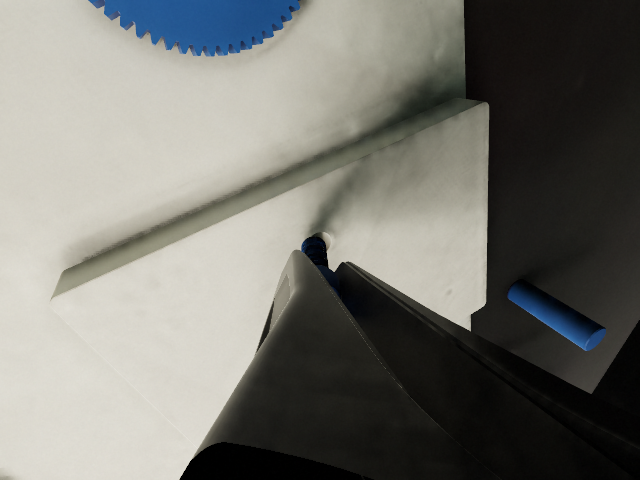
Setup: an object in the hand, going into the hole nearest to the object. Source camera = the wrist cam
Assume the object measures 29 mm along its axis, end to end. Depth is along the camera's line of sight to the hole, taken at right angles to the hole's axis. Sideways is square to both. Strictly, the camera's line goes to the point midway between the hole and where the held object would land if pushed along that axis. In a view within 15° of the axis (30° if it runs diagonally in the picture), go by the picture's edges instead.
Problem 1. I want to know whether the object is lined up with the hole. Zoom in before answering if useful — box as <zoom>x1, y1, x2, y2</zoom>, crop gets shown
<zoom>270, 210, 370, 310</zoom>
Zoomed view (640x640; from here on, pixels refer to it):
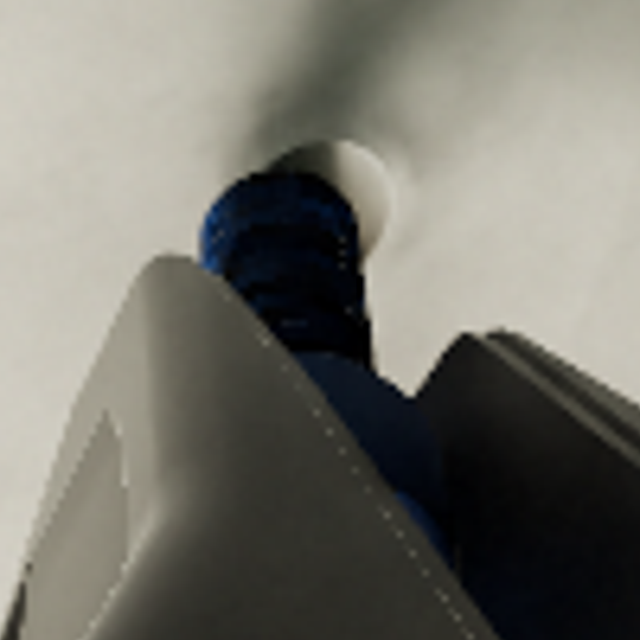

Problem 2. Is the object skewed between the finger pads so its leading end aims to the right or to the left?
Right

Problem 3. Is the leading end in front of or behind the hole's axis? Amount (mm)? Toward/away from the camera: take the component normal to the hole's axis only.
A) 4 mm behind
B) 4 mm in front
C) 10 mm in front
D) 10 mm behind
B

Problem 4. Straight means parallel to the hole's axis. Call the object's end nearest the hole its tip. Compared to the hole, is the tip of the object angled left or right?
Right.

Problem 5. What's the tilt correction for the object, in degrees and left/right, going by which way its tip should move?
18° left
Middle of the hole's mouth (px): [315, 219]
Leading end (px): [278, 233]
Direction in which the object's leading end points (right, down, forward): [-0.05, -0.48, 0.87]
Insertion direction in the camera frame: [-0.40, -0.43, 0.80]
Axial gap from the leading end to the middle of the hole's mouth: 4 mm
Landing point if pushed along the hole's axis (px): [251, 201]
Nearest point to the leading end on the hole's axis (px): [343, 250]
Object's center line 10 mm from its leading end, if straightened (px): [360, 328]
